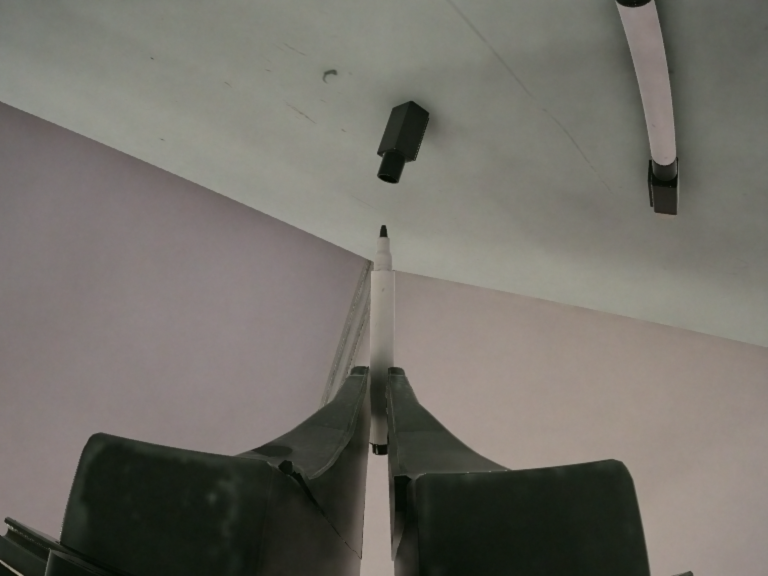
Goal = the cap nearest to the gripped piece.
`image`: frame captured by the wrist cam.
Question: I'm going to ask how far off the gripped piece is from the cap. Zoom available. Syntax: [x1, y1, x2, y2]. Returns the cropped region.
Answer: [320, 160, 470, 310]
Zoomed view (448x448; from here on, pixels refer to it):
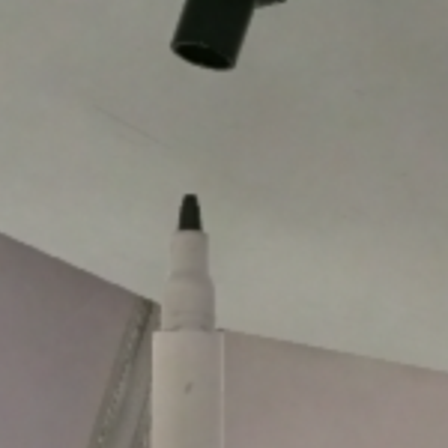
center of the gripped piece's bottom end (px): (190, 194)
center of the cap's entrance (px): (202, 56)
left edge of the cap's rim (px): (175, 48)
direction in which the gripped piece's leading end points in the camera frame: [0.01, -1.00, 0.08]
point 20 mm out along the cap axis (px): (157, 196)
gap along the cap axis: 18.0 mm
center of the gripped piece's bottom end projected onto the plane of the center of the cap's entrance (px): (229, 69)
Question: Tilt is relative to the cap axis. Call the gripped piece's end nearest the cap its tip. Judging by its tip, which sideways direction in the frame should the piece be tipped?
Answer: Right
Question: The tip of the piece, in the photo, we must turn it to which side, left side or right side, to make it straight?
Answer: right
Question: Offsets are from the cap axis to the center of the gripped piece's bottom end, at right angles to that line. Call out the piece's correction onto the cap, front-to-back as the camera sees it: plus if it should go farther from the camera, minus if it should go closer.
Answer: -1.8 mm
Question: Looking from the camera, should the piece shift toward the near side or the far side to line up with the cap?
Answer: Near side
